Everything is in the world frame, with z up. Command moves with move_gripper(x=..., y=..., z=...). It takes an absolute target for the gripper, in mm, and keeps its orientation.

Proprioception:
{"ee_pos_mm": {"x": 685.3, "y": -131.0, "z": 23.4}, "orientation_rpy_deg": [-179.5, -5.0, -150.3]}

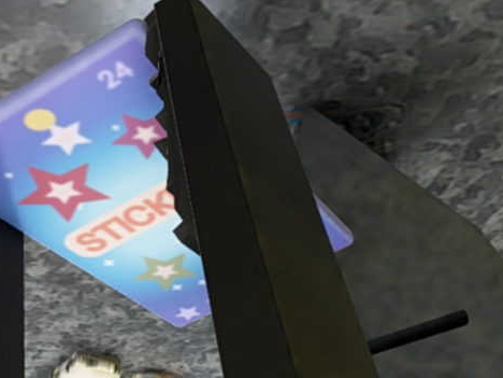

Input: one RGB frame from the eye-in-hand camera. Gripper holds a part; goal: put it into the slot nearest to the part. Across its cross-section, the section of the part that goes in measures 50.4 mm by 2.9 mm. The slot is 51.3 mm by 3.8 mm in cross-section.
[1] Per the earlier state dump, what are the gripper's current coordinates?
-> {"x": 685.3, "y": -131.0, "z": 23.4}
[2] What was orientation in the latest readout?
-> [-179.5, -5.0, -150.3]
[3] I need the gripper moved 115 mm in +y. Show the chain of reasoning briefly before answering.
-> Now at {"x": 685.3, "y": -131.0, "z": 23.4}
Move by {"x": 0.0, "y": 115.0, "z": 0.0}
x: 685.3 + 0.0 = 685.3
y: -131.0 + 115.0 = -16.0
z: 23.4 + 0.0 = 23.4
=> move_gripper(x=685.3, y=-16.0, z=23.4)
